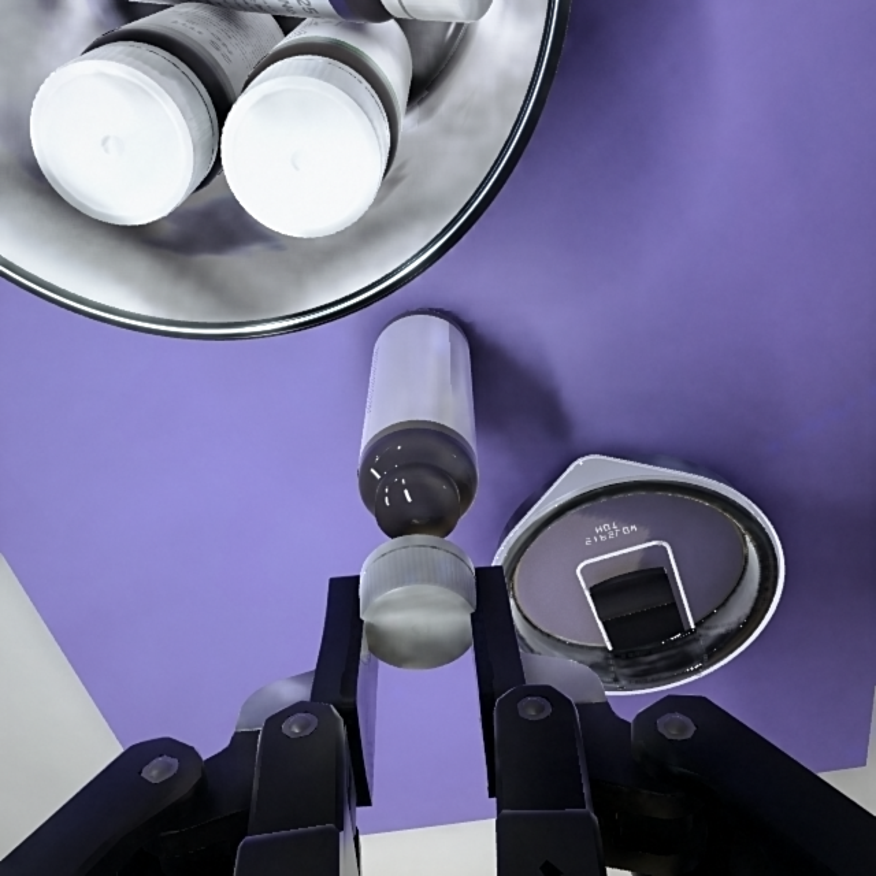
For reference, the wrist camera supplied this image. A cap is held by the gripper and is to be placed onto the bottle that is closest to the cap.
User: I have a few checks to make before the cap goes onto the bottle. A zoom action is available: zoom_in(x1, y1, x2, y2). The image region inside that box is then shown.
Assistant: zoom_in(340, 430, 550, 640)
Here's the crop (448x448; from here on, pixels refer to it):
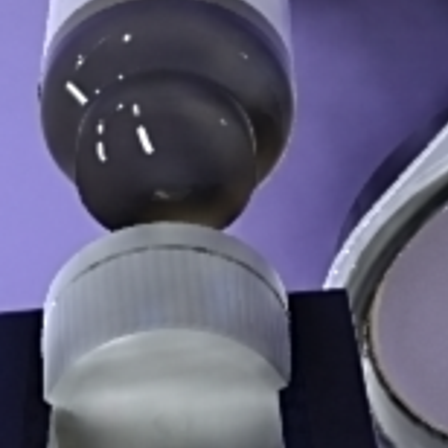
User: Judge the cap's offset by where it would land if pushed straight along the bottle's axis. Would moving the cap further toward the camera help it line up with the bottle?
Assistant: Yes
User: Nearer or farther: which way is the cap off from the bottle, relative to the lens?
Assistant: Farther
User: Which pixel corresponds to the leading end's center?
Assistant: (166, 315)
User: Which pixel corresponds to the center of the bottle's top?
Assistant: (165, 177)
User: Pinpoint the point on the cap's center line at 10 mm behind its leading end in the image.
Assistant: (168, 395)
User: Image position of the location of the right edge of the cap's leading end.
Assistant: (288, 314)
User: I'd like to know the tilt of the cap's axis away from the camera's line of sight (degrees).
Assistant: 42
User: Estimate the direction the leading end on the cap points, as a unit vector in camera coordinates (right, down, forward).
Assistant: [-0.04, -0.54, 0.84]
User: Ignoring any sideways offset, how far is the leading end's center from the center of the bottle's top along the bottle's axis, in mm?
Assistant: 6.9 mm
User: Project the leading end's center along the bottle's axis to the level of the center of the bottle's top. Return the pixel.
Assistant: (167, 264)
